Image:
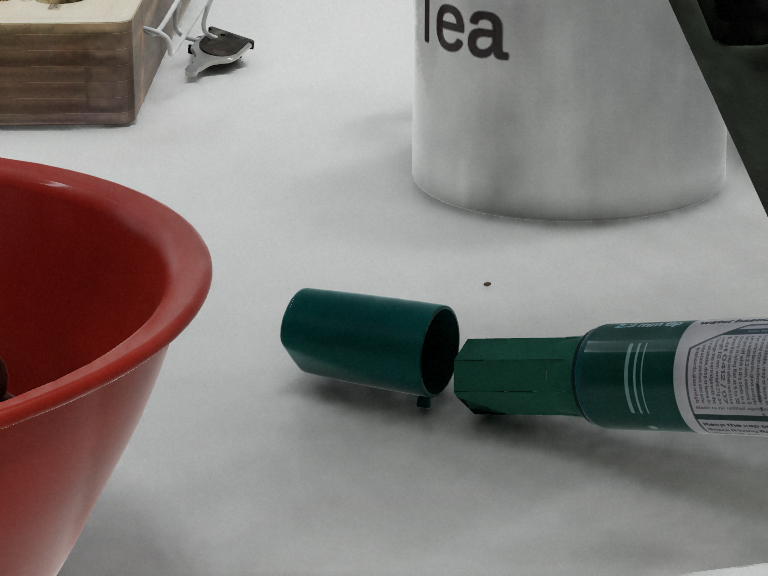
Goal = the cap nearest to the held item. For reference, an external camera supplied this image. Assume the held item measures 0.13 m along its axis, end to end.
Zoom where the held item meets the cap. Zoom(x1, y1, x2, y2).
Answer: zoom(380, 196, 760, 576)
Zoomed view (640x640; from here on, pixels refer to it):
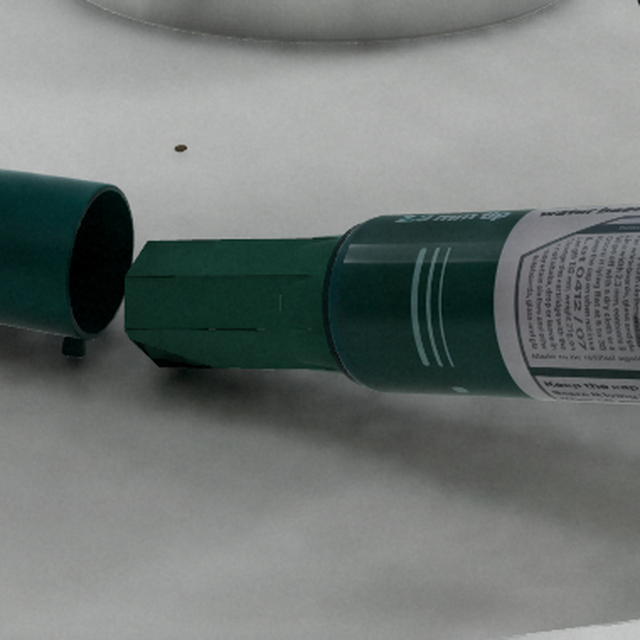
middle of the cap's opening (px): [100, 262]
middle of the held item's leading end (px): [162, 304]
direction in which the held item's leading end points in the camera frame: [-0.77, 0.03, 0.63]
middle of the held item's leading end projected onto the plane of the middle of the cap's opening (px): [97, 293]
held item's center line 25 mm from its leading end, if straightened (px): [363, 339]
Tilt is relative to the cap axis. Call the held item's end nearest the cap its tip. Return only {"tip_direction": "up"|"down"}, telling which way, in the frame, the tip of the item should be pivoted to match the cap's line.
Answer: {"tip_direction": "up"}
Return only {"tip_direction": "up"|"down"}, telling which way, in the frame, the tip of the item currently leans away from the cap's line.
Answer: {"tip_direction": "down"}
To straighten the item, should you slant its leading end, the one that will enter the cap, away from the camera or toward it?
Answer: toward
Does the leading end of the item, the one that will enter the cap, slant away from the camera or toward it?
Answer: away
